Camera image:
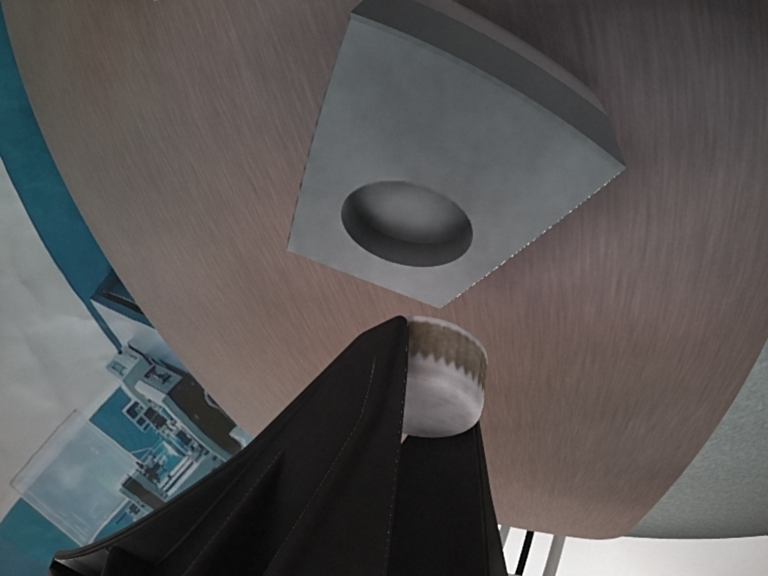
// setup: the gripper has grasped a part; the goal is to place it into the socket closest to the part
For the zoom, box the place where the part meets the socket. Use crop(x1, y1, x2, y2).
crop(280, 110, 610, 440)
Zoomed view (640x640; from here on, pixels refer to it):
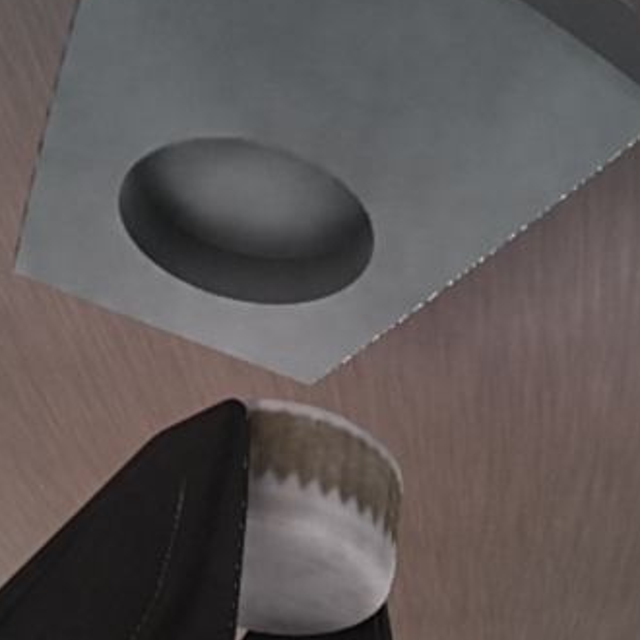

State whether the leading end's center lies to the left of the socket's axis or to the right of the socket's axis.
Right

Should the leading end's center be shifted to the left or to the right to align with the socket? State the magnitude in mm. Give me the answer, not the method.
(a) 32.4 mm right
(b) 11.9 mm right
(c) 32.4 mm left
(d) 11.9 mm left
d

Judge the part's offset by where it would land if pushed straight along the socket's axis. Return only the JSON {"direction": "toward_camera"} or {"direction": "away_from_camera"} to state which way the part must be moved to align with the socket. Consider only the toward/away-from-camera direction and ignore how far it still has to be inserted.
{"direction": "toward_camera"}

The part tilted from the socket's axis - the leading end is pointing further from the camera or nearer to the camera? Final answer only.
Further

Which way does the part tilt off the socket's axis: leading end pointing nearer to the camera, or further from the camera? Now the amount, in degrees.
Further, 18 degrees
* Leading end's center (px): (282, 480)
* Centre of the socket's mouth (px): (243, 232)
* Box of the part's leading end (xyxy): [166, 397, 402, 543]
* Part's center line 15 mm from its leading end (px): (260, 583)
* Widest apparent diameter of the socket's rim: 260 px
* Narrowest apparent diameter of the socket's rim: 160 px
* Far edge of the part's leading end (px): (262, 538)
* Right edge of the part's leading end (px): (396, 505)
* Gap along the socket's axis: 31.1 mm
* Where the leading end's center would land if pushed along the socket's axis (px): (319, 278)
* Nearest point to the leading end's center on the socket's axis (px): (190, 440)
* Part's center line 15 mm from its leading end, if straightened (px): (258, 595)
